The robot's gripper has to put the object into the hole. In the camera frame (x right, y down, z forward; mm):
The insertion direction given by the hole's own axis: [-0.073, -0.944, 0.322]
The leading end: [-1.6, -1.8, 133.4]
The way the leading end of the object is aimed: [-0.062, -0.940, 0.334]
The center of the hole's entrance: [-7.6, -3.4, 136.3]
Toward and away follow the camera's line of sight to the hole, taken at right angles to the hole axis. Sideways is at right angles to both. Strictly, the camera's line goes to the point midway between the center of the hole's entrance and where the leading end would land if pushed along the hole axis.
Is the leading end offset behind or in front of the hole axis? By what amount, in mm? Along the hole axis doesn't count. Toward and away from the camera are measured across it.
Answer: in front, 2 mm
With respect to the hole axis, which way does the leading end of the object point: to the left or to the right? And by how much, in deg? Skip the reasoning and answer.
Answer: right, 1°
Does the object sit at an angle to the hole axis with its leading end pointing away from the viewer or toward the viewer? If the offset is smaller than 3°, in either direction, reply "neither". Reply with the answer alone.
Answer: neither
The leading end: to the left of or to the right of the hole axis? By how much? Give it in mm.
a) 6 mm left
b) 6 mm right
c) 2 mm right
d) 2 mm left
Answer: b
